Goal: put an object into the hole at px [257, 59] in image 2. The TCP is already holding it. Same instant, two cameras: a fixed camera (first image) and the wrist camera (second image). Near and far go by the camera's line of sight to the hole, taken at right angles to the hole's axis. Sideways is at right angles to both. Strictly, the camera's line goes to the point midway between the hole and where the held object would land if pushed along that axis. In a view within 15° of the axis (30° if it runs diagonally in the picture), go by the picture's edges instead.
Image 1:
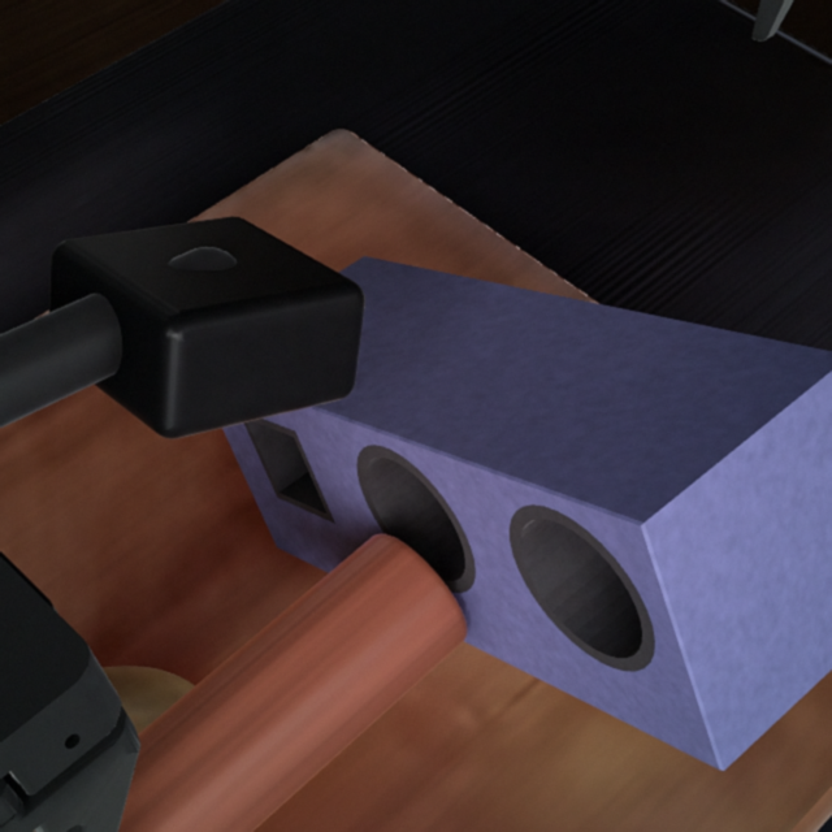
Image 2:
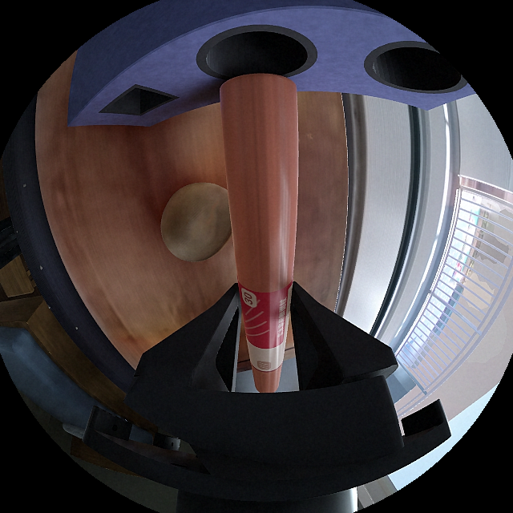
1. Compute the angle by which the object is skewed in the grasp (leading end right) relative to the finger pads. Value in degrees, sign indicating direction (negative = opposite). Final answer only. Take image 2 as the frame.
0
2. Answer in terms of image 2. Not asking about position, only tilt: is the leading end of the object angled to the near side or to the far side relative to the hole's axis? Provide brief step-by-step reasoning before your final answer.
If it were straight, the object would be seen about 65° from end-on
It's seen about 71° from end-on
Its tail end leans 71 - 65 = 6° to the far side, so its leading end points to the near side
Answer: Near side
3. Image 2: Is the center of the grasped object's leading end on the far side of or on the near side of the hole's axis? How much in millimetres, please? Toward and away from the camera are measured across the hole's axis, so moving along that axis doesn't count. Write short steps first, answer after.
Image 2: leading end at (257, 84), hole at (257, 59)
Image 1: leading end at (422, 584), hole at (414, 519)
Let g be the gap along the axis, d the offset away from image 2's camera, and s the offset to the right in image 2
s ≈ -0.4 mm
In image 2 it looks 11.9 mm out along the axis: 0.84 g + 0.55 d = 11.9
In image 1 it looks 12.7 mm across the axis (down is positive): 0.68 d + 0.73 s = 12.7
Solving: g = 1.7 mm, d = 19.1 mm
Answer: 19.1 mm to the far side
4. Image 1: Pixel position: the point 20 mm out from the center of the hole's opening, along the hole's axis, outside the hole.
(344, 571)
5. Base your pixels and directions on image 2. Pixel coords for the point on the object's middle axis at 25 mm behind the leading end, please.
(260, 139)
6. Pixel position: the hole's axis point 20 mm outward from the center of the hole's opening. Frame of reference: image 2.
(260, 109)
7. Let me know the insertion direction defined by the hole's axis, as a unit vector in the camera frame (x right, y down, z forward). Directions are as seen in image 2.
[-0.06, -0.89, -0.45]
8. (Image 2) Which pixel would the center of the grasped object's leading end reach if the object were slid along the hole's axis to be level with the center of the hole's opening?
(257, 81)
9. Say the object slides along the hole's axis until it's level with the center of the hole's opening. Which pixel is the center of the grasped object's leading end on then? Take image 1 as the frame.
(428, 580)
